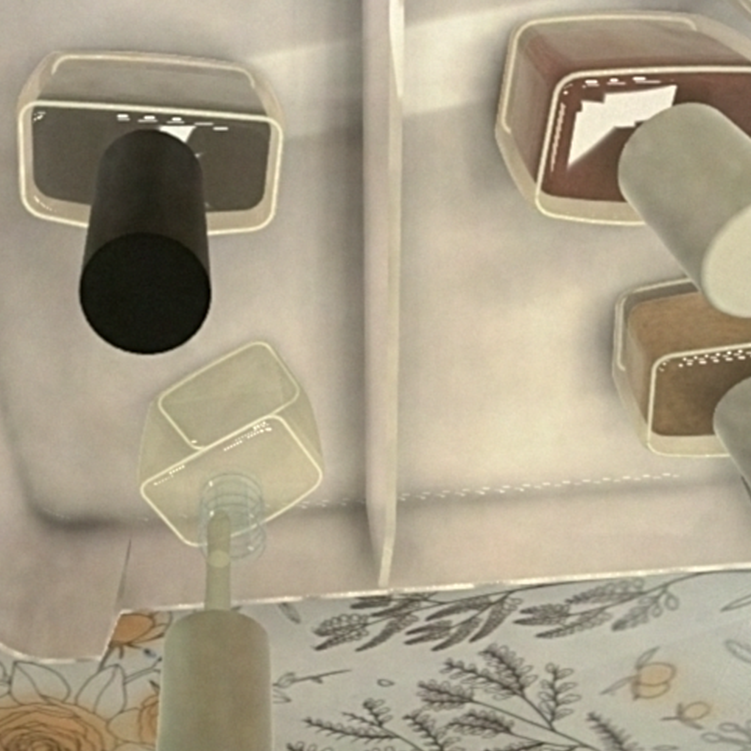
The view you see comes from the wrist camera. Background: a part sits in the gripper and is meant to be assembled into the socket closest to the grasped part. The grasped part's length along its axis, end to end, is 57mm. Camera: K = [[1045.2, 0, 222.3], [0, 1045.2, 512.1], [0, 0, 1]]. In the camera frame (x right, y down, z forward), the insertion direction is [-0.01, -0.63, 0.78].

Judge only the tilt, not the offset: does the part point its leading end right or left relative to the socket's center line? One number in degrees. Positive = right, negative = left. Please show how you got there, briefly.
Leading end at [219, 514]
30 mm back along its center line: [216, 660]
If it were straight, that would be at [220, 650]
The difference has a component of 4.5 px left
At about 7.11 px/mm, that's 4.5 / 7.11 = 0.6 mm
Its back end leans asin(0.6 / 30) = 1° that way, so its leading end points right
Answer: +1
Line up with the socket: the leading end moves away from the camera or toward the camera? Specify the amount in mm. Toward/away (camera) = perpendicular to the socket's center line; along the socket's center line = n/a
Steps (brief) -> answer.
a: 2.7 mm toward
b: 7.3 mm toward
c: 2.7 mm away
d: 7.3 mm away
Leading end at [219, 514], socket at [232, 546]
Gap along the axis ≈ 0.5 mm
Pushed straight in, it lands at [219, 512]
Its miss has a component of 33.9 px toward the camera
Scale that way ≈ 4.64 px/mm
Offset = 33.9 / 4.64 = 7.3 mm
Answer: d
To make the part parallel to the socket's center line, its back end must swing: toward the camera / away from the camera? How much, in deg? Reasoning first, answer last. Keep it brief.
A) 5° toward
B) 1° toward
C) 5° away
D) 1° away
If it were straight, the part would be seen about 39° from end-on
It's seen about 44° from end-on
Its back end leans 44 - 39 = 5° away from the camera, so its leading end points toward the camera
Answer: A
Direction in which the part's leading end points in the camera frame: [0.01, -0.69, 0.73]
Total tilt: 4°
